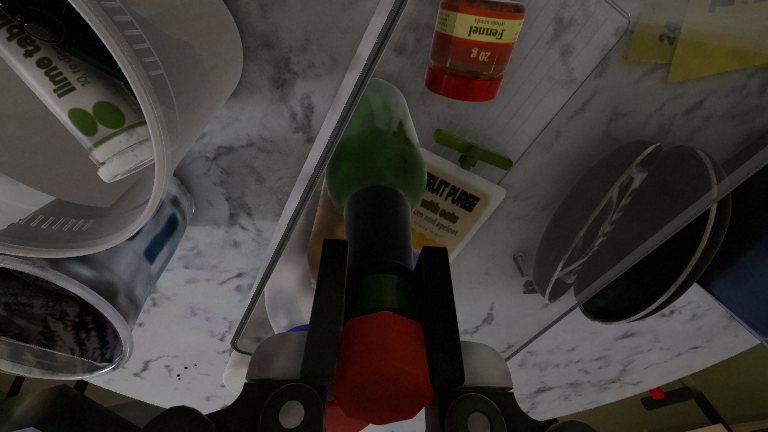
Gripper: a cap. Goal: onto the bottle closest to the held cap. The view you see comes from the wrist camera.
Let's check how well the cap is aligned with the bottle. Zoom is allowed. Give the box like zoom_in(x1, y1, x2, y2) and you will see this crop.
zoom_in(300, 280, 450, 430)
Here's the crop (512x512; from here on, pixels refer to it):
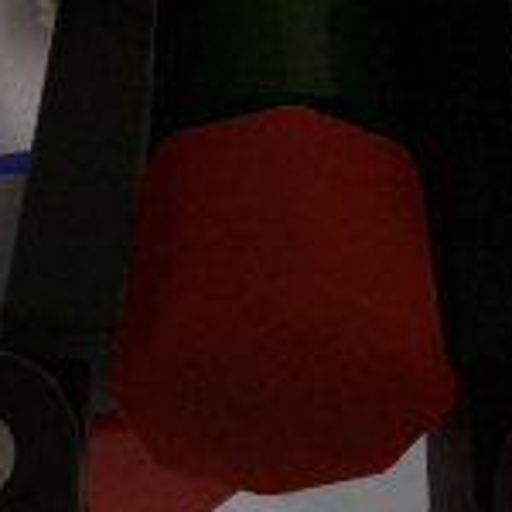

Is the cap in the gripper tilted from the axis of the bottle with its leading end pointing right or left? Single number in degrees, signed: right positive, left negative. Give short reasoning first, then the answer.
Leading end at [276, 220]
10 mm back along its center line: [280, 338]
If it were straight, that would be at [280, 347]
The difference has a component of 0.1 px left
At about 14.31 px/mm, that's 0.1 / 14.31 = 0.0 mm
Its tail end leans asin(0.0 / 10) = 0° that way
Final answer: 0

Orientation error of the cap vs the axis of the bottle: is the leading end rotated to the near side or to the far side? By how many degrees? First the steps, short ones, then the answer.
Leading end at [276, 220]
10 mm back along its center line: [280, 338]
If it were straight, that would be at [280, 347]
The difference has a component of 8.4 px to the near side
At about 7.61 px/mm, that's 8.4 / 7.61 = 1.1 mm
Its tail end leans asin(1.1 / 10) = 6° that way, so its leading end points to the far side
Final answer: Far side, 6°
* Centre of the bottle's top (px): [282, 173]
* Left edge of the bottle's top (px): [156, 179]
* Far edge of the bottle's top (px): [284, 246]
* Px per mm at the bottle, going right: 12.4
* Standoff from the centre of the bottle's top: 4.4 mm
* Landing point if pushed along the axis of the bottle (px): [274, 172]
